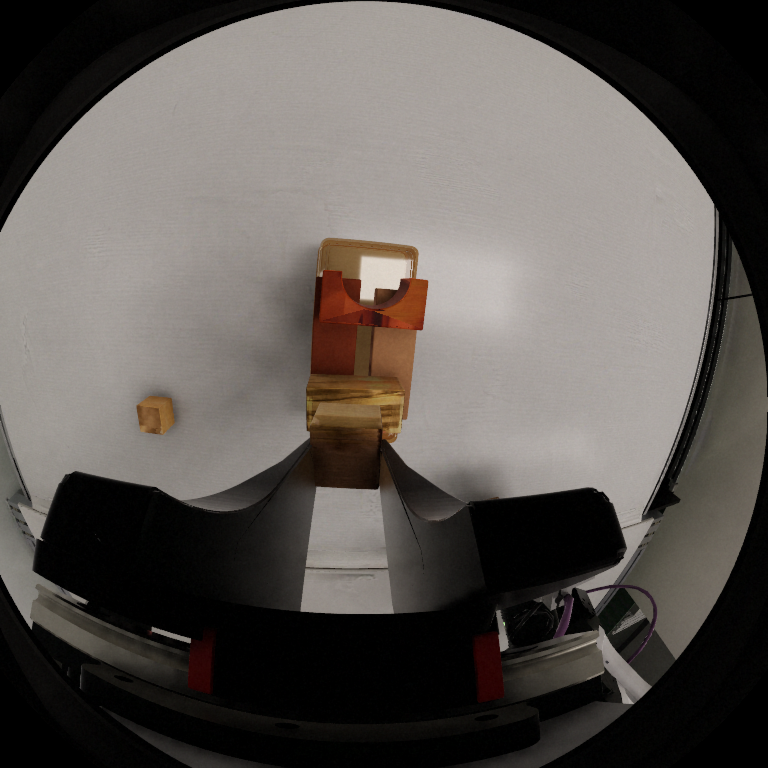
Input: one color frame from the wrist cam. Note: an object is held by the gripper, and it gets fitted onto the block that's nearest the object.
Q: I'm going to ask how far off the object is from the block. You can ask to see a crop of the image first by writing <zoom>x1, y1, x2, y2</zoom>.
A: <zoom>230, 300, 440, 510</zoom>
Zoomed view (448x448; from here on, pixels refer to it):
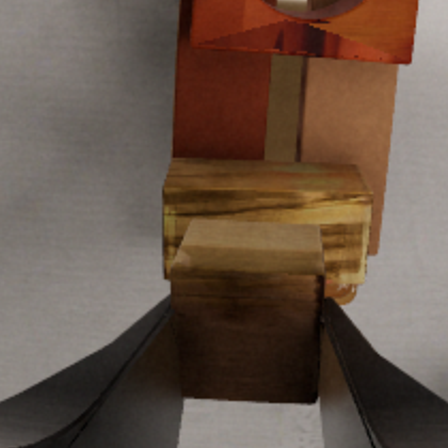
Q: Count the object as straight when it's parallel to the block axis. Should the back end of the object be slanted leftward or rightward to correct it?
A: It should be slanted rightward.
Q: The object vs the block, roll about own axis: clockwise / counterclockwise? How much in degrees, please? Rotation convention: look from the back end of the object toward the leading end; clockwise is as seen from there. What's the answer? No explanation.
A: 0°
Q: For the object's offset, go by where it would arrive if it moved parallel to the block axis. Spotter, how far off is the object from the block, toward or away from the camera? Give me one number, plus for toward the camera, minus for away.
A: +6 mm
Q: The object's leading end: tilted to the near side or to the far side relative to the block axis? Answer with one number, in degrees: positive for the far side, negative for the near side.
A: +3
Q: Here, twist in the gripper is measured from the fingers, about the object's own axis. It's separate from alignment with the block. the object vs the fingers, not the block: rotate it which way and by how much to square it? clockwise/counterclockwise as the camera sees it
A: counterclockwise, 2°
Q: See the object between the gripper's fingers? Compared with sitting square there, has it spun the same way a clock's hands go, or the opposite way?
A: It has spun the same way as a clock's hands, by 2°.
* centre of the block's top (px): (267, 238)
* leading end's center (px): (253, 280)
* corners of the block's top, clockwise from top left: (161, 186), (375, 192), (365, 286), (162, 282)
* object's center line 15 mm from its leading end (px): (249, 309)
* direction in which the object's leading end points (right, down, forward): [-0.05, -0.26, 0.96]
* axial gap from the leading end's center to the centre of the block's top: 3.8 cm
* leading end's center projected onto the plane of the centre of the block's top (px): (249, 220)
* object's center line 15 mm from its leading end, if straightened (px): (256, 312)
